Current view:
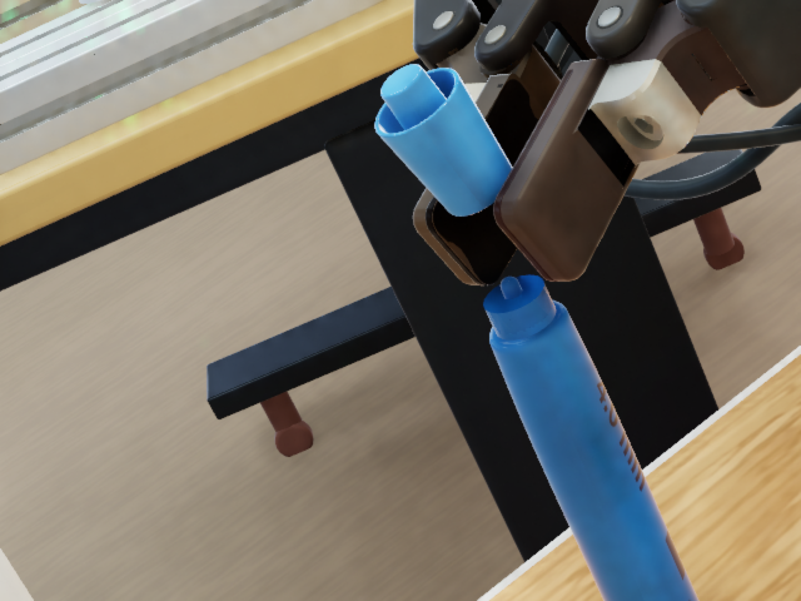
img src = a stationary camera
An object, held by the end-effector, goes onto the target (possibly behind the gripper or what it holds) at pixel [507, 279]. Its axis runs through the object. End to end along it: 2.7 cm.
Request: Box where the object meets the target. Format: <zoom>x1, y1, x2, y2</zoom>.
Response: <zoom>290, 50, 590, 350</zoom>
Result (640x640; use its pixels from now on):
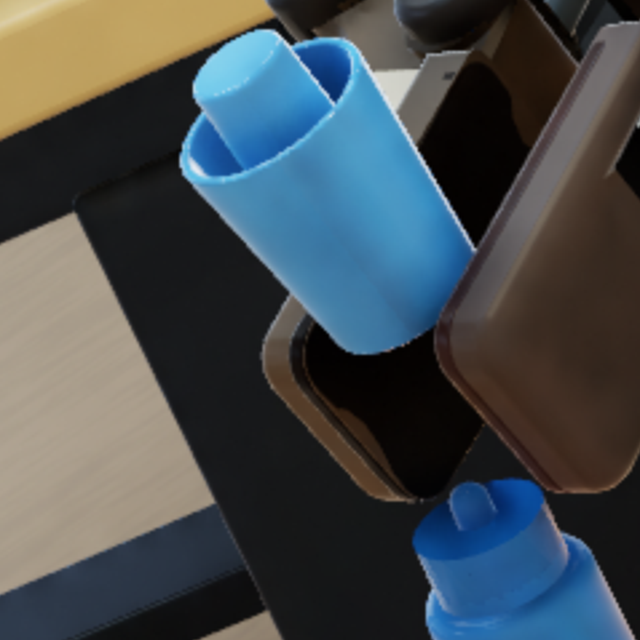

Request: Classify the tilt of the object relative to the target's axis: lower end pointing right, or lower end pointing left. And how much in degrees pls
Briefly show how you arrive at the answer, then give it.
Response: Lower end at (407, 296)
20 mm back along its center line: (282, 127)
If it were straight, that would be at (318, 98)
The difference has a component of 44.6 px left
At about 12.01 px/mm, that's 44.6 / 12.01 = 3.7 mm
Its top leans asin(3.7 / 20) = 11° that way, so its lower end points right
=> Right, 11 degrees

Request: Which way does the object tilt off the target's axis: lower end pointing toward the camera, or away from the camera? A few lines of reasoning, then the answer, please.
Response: If it were straight, the object would be seen about 66° from end-on
It's seen about 61° from end-on
Its top leans 66 - 61 = 5° toward the camera, so its lower end points away from the camera
=> Away

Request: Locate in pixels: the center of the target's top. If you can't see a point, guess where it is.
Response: (463, 487)

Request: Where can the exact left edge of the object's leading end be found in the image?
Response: (336, 343)

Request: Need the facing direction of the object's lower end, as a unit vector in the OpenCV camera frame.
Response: [0.54, 0.68, 0.50]

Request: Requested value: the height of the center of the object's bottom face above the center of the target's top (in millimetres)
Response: 19.3 mm

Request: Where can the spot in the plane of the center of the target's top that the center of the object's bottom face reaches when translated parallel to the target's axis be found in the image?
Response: (488, 478)

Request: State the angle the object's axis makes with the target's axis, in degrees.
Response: 12 degrees
